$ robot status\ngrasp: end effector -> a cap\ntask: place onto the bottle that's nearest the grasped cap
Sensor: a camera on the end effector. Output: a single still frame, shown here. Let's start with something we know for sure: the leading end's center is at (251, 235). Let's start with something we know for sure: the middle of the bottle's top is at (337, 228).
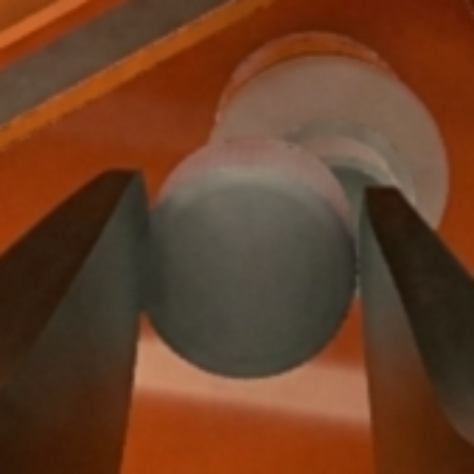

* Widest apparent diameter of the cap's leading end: 204 px
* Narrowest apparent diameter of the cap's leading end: 197 px
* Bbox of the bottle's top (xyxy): [262, 155, 411, 300]
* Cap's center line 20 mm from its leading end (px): (245, 275)
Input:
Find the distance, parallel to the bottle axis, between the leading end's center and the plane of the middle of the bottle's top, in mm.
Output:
Hard to tell from nearly end-on: about 8 to 28 mm. A look from the side would help.
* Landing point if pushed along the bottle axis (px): (253, 205)
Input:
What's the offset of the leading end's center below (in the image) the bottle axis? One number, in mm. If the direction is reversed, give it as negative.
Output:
-3.7
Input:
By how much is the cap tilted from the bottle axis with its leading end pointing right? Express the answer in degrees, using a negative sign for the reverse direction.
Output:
1
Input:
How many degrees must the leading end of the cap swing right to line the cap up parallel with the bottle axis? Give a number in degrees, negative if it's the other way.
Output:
-1
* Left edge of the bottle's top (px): (262, 228)
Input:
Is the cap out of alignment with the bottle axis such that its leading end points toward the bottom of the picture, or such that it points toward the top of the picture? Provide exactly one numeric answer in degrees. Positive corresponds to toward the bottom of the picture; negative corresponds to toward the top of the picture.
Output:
0
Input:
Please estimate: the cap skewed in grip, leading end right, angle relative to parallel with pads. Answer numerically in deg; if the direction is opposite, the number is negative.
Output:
0
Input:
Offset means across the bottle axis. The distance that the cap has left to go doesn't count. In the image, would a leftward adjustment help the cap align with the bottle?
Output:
No
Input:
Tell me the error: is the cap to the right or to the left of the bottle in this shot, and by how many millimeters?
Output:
To the left, 12.9 millimeters
